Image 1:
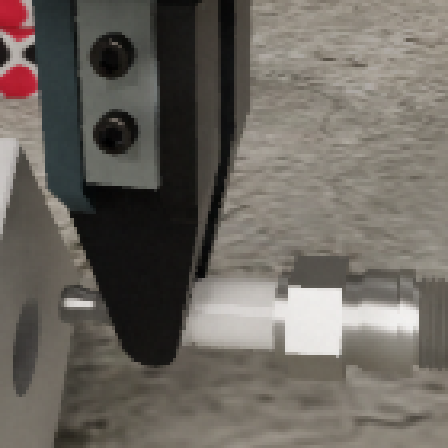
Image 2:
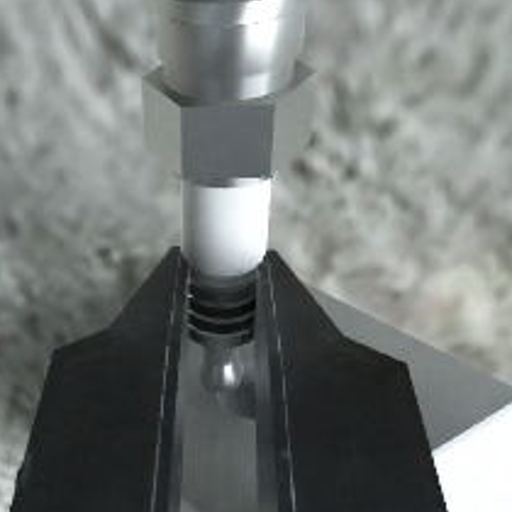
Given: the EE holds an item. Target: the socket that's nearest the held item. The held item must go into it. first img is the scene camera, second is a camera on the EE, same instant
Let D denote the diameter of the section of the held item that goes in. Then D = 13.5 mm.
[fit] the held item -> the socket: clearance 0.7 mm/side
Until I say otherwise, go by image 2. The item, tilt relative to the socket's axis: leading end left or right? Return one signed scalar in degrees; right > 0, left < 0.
-7
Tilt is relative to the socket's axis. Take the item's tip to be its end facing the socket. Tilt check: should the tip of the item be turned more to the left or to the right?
right
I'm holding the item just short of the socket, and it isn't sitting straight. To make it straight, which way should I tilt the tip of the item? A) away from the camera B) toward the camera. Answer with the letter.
B
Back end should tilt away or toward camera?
away
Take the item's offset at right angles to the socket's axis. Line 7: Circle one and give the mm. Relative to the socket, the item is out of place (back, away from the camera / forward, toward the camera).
Forward, toward the camera, 3.0 mm
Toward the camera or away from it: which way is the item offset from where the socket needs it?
Toward
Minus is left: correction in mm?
6.7 mm
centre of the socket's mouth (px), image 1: (27, 345)
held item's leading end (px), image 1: (65, 304)
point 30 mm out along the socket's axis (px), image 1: (225, 355)
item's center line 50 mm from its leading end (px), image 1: (386, 321)
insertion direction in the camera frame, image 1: [-1.00, -0.06, -0.01]
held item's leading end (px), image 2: (220, 379)
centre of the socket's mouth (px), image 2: (269, 386)
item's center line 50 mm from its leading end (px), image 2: (229, 17)
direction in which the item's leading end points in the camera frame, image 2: [0.10, 0.77, 0.63]
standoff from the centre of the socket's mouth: 4.4 mm
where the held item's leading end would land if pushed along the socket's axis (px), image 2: (223, 404)
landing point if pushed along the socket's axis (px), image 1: (37, 302)
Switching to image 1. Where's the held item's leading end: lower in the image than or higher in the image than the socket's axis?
higher
